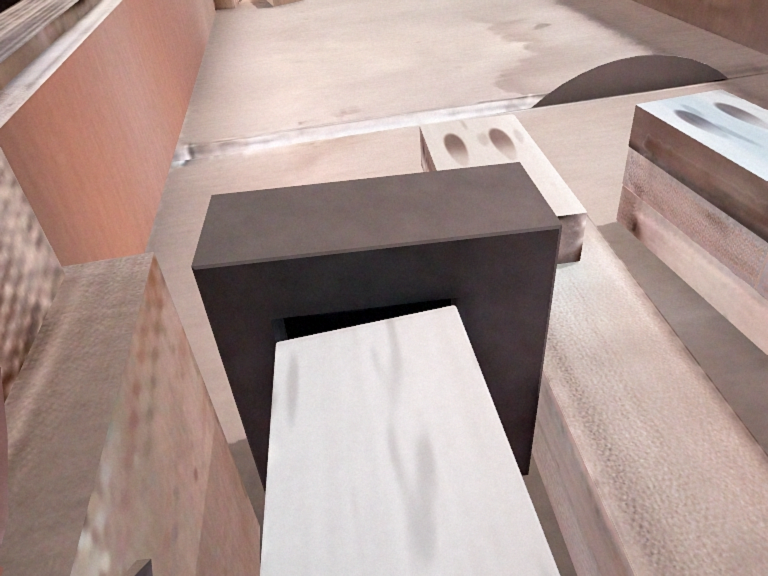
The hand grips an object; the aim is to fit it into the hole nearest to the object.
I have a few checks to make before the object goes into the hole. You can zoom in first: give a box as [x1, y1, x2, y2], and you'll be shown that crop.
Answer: [160, 166, 570, 576]
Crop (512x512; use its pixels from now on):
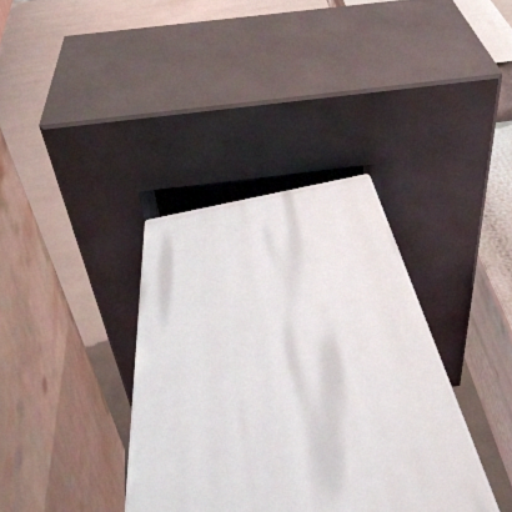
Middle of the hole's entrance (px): (265, 223)
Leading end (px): (266, 236)
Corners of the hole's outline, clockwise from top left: (137, 191), (381, 163), (379, 251), (158, 278)
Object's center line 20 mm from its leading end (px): (277, 309)
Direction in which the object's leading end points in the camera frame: [-0.11, -0.53, 0.84]
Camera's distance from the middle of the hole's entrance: 14.5 cm
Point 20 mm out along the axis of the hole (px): (275, 299)
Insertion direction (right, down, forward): [-0.10, -0.60, 0.80]
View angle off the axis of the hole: 42°
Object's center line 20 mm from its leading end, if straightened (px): (276, 316)
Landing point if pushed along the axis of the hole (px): (264, 222)
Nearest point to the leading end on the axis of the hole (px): (267, 236)
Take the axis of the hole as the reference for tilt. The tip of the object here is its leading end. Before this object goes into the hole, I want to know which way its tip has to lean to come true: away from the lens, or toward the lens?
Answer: Toward the lens
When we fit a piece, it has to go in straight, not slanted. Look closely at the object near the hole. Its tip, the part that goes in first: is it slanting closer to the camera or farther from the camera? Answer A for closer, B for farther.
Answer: B
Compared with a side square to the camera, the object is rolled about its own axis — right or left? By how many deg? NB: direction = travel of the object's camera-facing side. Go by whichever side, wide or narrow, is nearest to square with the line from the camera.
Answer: 4° left
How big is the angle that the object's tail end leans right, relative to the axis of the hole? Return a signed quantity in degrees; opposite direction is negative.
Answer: 1
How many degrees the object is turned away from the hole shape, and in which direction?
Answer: 6° counterclockwise
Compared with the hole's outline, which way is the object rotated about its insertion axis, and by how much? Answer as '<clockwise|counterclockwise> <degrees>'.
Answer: counterclockwise 6
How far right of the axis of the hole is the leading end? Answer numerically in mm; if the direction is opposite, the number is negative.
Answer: 0
